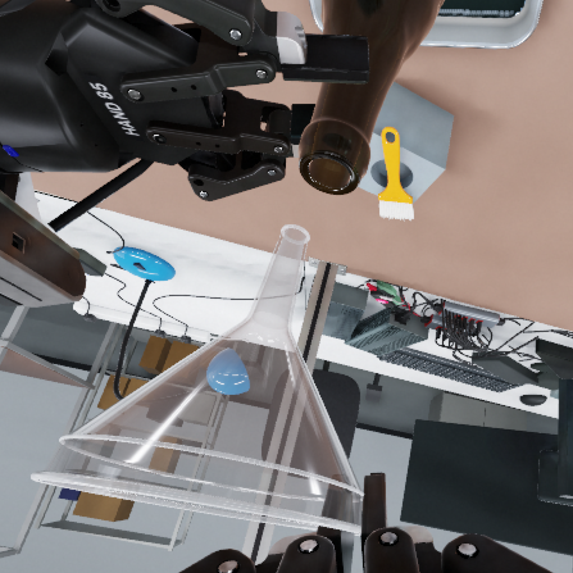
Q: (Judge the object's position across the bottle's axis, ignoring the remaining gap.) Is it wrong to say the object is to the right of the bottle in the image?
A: Yes

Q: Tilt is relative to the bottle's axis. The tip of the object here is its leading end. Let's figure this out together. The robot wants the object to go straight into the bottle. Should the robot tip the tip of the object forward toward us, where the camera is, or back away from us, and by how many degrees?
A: Forward toward us, 5 degrees.

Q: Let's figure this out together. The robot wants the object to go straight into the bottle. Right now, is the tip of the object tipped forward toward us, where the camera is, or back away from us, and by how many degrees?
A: Back away from us, 5 degrees.

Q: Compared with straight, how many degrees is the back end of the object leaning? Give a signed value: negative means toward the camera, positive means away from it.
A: -5°
